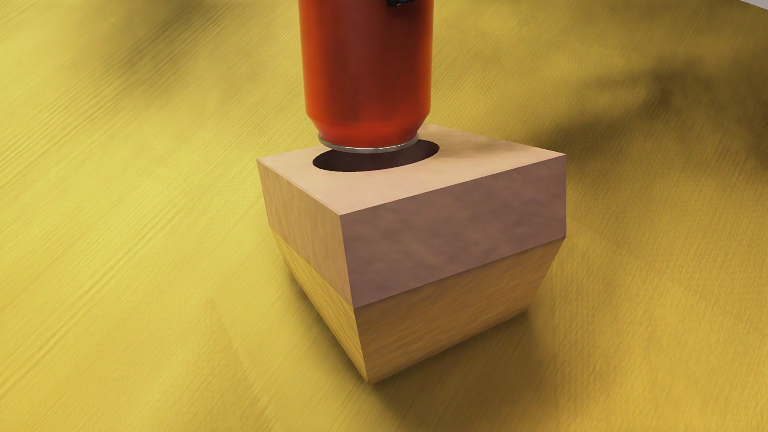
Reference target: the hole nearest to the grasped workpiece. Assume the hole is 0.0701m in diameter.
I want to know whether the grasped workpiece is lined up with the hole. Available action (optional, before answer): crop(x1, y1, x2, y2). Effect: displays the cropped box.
crop(220, 0, 460, 240)
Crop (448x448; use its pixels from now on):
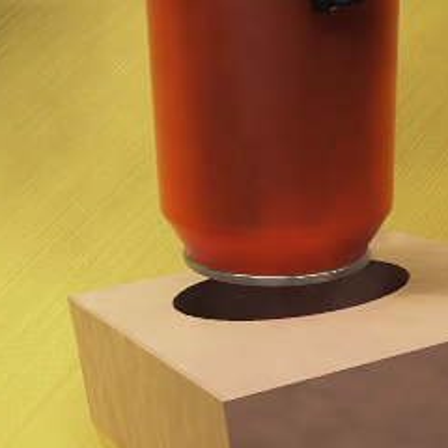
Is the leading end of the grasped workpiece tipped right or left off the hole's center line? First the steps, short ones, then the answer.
Leading end at (277, 256)
50 mm back along its center line: (274, 77)
If it were straight, that would be at (255, 77)
The difference has a component of 18.5 px right
At about 3.68 px/mm, that's 18.5 / 3.68 = 5.0 mm
Its back end leans asin(5.0 / 50) = 6° that way, so its leading end points left
So: left
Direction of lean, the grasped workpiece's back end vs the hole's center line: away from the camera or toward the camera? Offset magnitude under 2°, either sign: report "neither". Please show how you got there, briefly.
If it were straight, the grasped workpiece would be seen about 78° from end-on
It's seen about 73° from end-on
Its back end leans 78 - 73 = 5° toward the camera, so its leading end points away from the camera
So: toward
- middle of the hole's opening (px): (290, 286)
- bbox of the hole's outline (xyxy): [173, 258, 409, 320]
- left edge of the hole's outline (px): (172, 301)
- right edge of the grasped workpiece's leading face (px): (370, 254)
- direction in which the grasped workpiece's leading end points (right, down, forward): [0.01, 0.90, 0.43]
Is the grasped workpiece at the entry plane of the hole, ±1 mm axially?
no
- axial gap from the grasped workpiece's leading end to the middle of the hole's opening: 9.8 mm
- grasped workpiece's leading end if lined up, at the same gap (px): (287, 254)
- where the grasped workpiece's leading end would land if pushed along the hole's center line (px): (281, 289)
